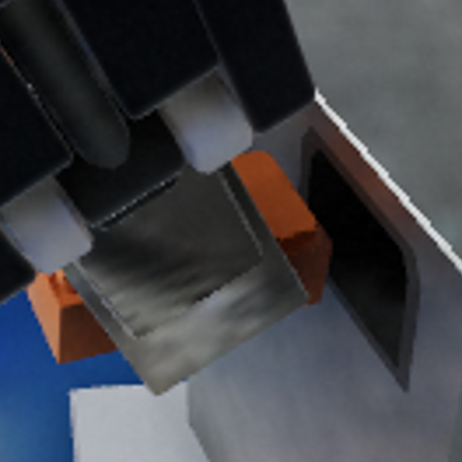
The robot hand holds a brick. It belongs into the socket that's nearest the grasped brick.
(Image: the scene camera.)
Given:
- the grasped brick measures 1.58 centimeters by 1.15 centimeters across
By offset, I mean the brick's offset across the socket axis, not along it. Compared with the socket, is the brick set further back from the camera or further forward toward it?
Further back
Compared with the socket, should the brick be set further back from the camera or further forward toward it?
Further forward
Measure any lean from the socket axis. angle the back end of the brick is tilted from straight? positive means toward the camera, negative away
+3°
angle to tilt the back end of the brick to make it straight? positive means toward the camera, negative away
-3°
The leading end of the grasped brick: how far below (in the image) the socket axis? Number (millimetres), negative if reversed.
-5
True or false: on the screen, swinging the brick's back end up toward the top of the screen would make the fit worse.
True
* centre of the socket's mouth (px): (353, 251)
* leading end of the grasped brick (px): (296, 219)
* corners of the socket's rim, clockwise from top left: (311, 138), (410, 261), (397, 369), (305, 242)
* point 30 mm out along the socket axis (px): (98, 323)
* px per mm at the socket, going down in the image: 9.2
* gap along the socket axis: 3 mm
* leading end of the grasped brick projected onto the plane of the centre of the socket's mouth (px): (320, 213)
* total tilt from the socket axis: 4°
